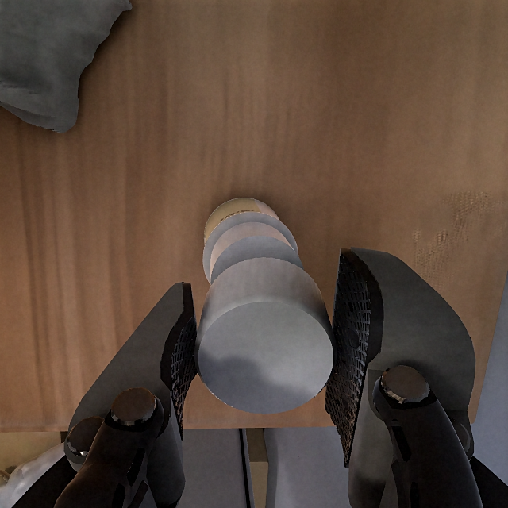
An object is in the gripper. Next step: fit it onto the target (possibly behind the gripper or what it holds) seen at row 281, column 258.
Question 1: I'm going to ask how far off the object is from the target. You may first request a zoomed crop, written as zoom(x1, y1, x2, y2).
zoom(140, 190, 330, 380)
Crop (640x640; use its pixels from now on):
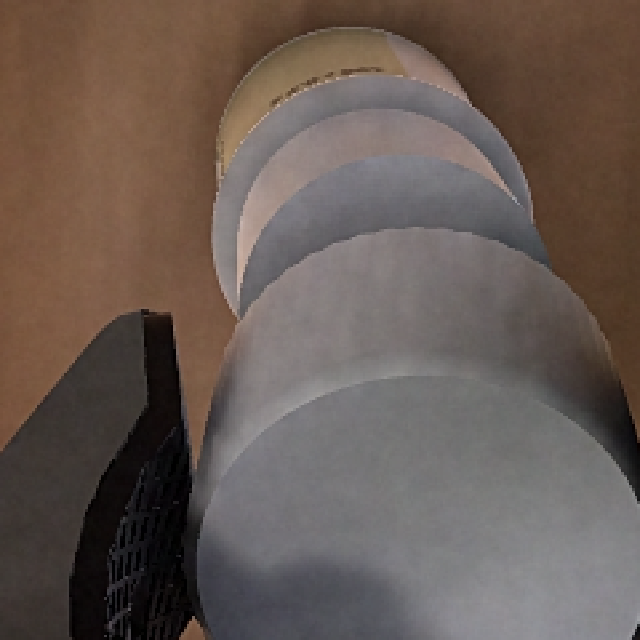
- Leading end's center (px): [417, 413]
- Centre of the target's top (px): [398, 309]
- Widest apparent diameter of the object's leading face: 406 px
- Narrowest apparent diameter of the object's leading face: 353 px
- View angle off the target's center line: 20.2°
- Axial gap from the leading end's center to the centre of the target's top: 17.0 mm
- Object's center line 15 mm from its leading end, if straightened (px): [439, 488]
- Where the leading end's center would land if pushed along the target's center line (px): [397, 346]
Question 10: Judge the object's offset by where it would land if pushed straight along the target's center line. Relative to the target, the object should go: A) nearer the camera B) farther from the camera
A
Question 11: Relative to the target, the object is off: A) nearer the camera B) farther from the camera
B
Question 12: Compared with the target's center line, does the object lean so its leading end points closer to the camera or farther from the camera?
Closer
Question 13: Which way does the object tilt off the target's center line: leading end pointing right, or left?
Right
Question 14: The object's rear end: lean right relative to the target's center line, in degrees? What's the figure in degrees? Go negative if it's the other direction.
-7.5
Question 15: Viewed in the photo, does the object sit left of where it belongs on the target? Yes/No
Yes
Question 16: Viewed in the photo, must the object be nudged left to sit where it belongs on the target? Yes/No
No
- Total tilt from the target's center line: 8.9°
